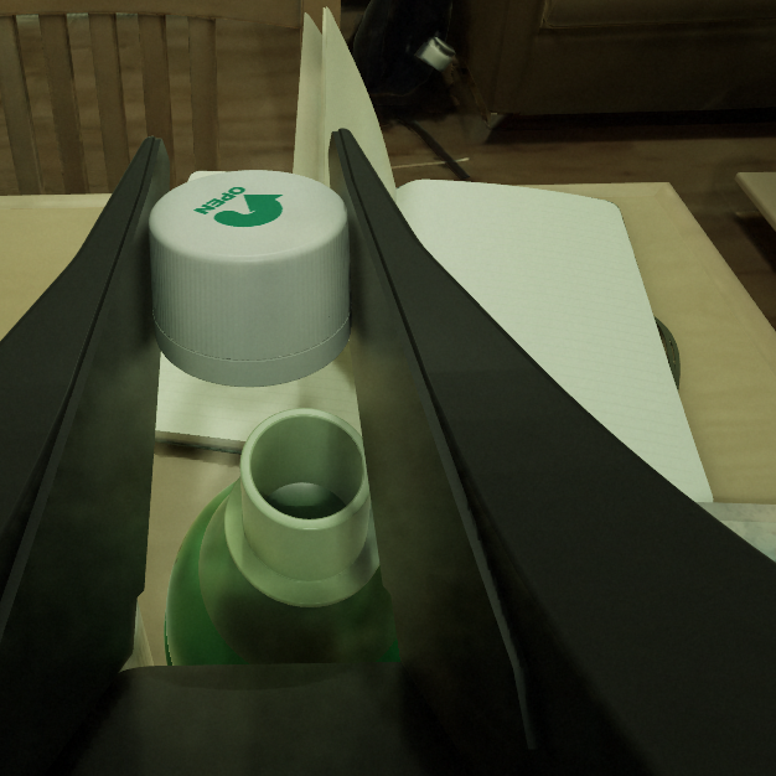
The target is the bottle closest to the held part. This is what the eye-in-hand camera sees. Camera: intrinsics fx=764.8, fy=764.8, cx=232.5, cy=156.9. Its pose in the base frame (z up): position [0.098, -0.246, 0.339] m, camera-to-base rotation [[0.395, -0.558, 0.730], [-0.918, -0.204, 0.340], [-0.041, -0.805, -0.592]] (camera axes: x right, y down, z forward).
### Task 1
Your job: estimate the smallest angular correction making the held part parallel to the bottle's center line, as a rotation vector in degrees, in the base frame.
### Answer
[6, -12, 0]
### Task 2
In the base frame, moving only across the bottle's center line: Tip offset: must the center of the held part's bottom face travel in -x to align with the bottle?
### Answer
No
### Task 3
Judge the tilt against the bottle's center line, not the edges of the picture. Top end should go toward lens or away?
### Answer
toward
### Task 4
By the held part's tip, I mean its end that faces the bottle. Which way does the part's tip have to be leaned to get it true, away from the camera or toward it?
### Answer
Away
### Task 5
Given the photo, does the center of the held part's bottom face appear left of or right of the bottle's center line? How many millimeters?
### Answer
9.1 mm left
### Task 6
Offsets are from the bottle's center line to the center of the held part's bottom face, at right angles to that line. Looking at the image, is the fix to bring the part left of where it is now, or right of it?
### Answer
The fix is to bring it right.
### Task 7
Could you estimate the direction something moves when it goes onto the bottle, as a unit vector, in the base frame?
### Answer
[0.00, 0.00, -1.00]
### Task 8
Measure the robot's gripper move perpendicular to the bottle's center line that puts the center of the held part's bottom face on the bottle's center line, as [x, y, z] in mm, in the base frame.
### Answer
[3.3, -8.5, 0.0]
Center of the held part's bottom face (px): (252, 323)
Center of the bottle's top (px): (306, 464)
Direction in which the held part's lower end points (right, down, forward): [0.05, 0.92, 0.39]
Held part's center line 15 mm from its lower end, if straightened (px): (250, 254)
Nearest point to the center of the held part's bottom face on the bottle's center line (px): (310, 323)
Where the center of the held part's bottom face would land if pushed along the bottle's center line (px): (258, 463)
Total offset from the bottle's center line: 9.1 mm
